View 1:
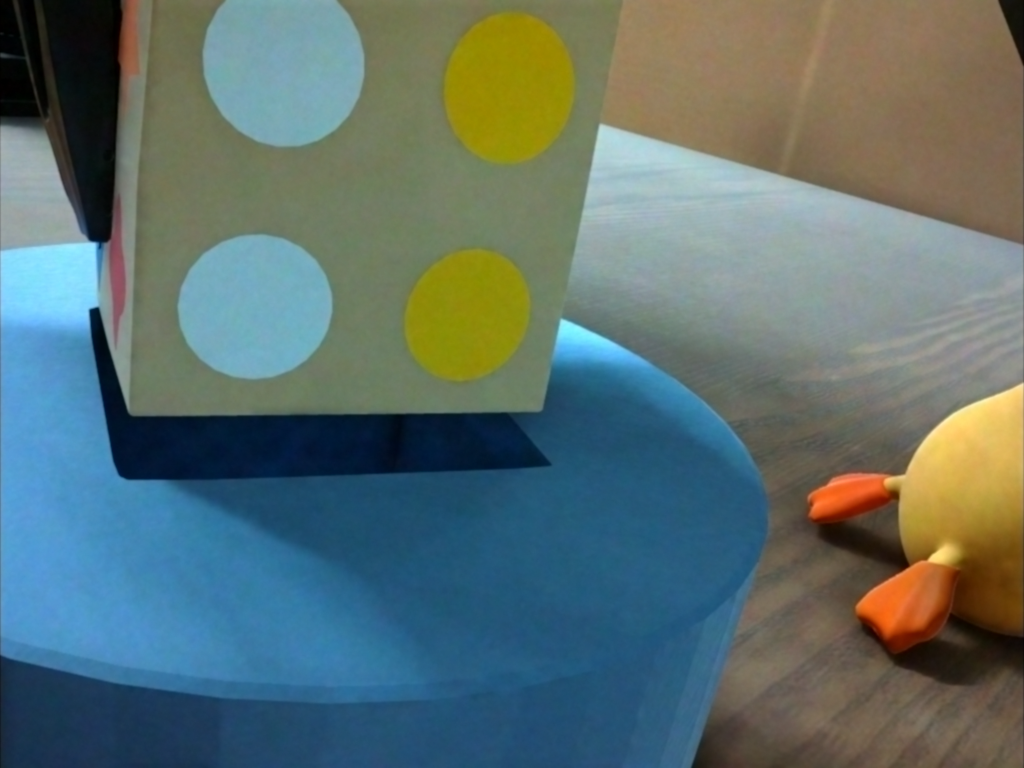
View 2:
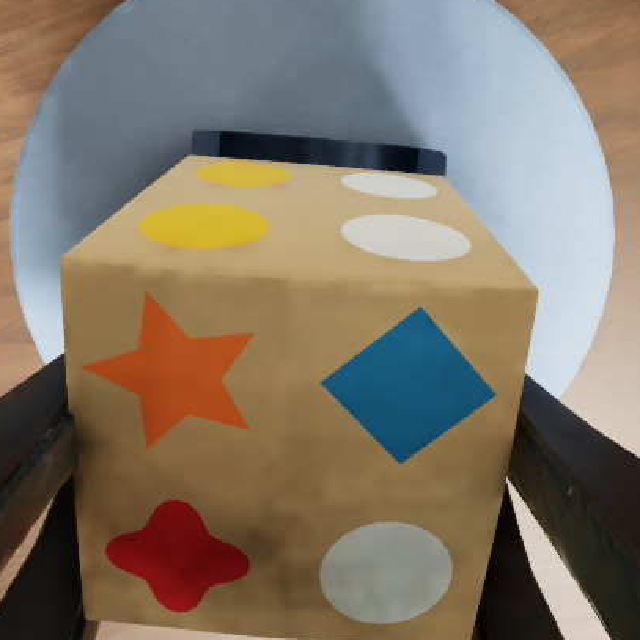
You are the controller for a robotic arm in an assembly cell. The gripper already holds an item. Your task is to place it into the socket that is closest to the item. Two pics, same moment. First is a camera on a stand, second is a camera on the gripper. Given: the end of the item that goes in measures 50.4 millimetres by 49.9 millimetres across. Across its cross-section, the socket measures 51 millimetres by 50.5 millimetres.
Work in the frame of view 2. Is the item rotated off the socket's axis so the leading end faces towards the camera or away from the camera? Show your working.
If it were straight, the item would be seen about 21° from end-on
It's seen about 26° from end-on
Its rear end leans 26 - 21 = 5° away from the camera, so its leading end points towards the camera
Answer: towards
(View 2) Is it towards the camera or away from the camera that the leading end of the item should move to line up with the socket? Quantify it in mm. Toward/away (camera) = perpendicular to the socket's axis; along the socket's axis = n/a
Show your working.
View 2: leading end at [305, 281], socket at [307, 262]
View 1: leading end at [302, 355], socket at [305, 381]
Let g be the gap along the axis, d the offset away from view 2's camera, and s the offset to the right in view 2
s ≈ -0.2 mm
In view 2 it looks 3.9 mm out along the axis: 0.33 g + 0.94 d = 3.9
In view 1 it looks 3.4 mm out along the axis: 0.92 g + 0.37 d - 0.11 s = 3.4
Solving: g = 2.3 mm, d = 3.3 mm
Answer: towards, 3.3 mm
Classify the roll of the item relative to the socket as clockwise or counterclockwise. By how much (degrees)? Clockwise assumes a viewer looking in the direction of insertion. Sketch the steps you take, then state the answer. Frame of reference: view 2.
Across its leading end, its midline runs from [184, 271] to [425, 292]
Matched to the socket, that would run from [184, 269] to [425, 293]
So it's rolled about 1° counterclockwise
Answer: counterclockwise, 1°
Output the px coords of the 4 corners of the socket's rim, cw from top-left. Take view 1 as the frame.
[86, 304], [422, 319], [559, 469], [113, 482]
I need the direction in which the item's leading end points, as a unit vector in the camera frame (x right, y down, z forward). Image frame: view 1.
[-0.15, 0.94, 0.30]
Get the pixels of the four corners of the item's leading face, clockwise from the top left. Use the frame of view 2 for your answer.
[187, 151], [444, 174], [409, 396], [182, 376]
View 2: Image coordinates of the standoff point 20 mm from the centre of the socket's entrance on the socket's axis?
[304, 301]
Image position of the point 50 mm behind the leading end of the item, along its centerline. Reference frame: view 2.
[289, 476]
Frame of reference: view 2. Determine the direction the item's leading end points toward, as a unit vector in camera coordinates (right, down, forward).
[0.03, -0.28, 0.96]
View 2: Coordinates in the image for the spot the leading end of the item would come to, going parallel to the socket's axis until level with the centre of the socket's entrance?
[305, 277]
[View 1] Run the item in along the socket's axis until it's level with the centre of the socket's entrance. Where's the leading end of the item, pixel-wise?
[300, 371]
